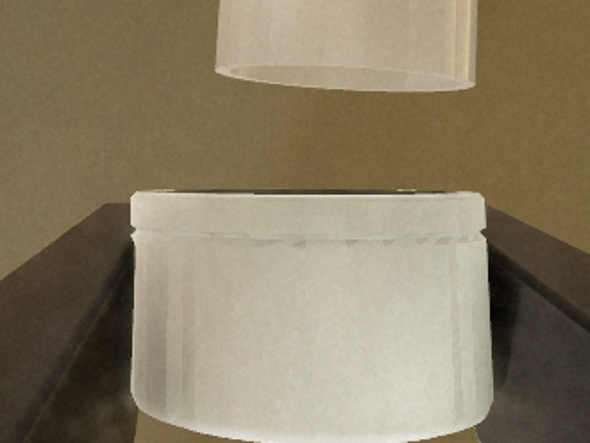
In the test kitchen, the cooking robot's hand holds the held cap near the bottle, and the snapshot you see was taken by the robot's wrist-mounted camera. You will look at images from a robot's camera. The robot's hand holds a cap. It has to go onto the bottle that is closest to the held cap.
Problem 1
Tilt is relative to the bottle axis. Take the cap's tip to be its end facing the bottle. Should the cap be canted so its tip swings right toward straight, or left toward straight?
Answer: Right
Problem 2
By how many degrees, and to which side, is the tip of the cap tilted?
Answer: 4.2° to the left
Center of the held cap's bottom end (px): (303, 191)
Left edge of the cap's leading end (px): (133, 190)
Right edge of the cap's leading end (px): (482, 192)
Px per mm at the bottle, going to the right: 10.4
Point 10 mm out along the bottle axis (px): (337, 183)
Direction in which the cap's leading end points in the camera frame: [0.00, -0.99, 0.15]
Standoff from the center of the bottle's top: 11.0 mm
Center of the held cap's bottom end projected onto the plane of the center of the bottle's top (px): (310, 74)
